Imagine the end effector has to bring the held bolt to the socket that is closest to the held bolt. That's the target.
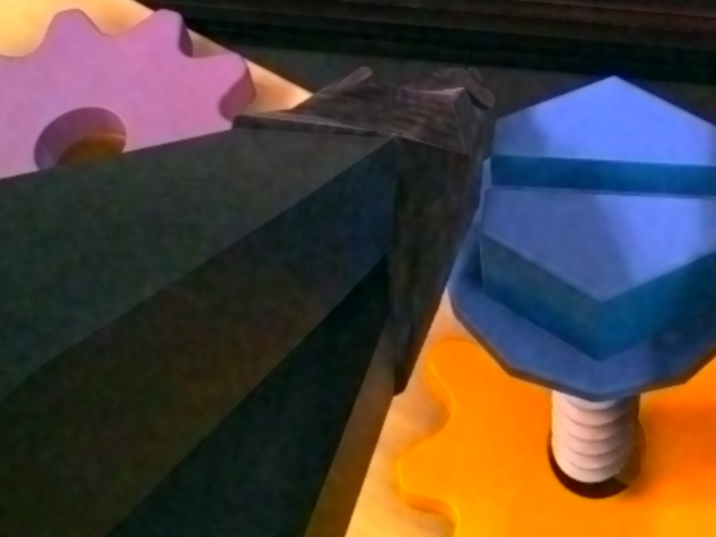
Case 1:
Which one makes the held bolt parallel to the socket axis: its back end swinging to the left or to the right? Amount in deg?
3 degrees right
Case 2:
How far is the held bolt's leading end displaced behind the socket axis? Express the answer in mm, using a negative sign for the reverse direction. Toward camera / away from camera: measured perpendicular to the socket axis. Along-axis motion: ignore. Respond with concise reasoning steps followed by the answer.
Leading end at (594, 440), socket at (597, 445)
Gap along the axis ≈ 3.7 mm
Pushed straight in, it lands at (593, 448)
Its miss has a component of 3.2 px toward the viewer
Scale that way ≈ 7.61 px/mm
Offset = 3.2 / 7.61 = 0.4 mm
Answer: -0.4
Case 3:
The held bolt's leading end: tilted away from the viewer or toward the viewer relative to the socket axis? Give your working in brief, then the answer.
Leading end at (594, 440)
50 mm back along its center line: (606, 227)
If it were straight, that would be at (618, 298)
The difference has a component of 70.7 px away from the viewer
At about 9.24 px/mm, that's 70.7 / 9.24 = 7.7 mm
Its back end leans asin(7.7 / 50) = 9° that way, so its leading end points toward the viewer
Answer: Toward
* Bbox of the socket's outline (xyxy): [547, 395, 646, 498]
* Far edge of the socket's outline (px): (605, 396)
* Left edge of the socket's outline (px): (548, 436)
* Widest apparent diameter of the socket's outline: 103 px
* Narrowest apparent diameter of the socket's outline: 97 px
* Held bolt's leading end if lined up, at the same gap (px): (598, 437)
